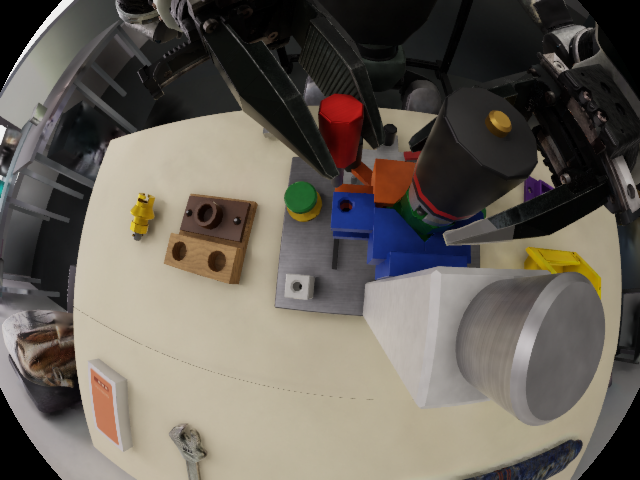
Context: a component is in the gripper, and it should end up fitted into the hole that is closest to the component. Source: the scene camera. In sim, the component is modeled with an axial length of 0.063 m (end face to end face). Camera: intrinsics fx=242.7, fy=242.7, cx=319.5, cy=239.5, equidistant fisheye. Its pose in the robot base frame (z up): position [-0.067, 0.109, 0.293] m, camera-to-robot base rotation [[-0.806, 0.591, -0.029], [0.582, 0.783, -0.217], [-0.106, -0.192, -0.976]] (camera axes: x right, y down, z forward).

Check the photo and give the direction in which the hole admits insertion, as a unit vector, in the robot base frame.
[0.00, 0.00, -1.00]
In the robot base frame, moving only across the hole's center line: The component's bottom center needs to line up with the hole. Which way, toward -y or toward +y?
+y
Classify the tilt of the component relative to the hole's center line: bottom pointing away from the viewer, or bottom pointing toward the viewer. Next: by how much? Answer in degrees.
Toward, 1 degree
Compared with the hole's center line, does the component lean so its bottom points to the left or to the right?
Left
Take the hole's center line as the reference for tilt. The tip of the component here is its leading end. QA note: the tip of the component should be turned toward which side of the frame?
Right
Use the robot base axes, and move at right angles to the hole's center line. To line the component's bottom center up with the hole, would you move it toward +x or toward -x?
+x
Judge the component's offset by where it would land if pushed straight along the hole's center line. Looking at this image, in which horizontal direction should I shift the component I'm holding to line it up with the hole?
To the right.
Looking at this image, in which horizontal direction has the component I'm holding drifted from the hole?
To the left.
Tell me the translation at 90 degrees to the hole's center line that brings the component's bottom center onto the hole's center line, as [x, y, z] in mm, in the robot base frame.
[1.0, 10.2, 0.0]
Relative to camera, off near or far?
Far
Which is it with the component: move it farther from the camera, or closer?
Move it closer to the camera, 9 mm.
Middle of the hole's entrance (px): (346, 204)
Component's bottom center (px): (336, 185)
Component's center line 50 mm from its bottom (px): (340, 130)
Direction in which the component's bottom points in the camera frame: [0.03, 0.22, 0.98]
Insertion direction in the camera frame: [0.11, 0.19, 0.98]
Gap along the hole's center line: 8 mm
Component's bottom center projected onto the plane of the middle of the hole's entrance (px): (336, 191)
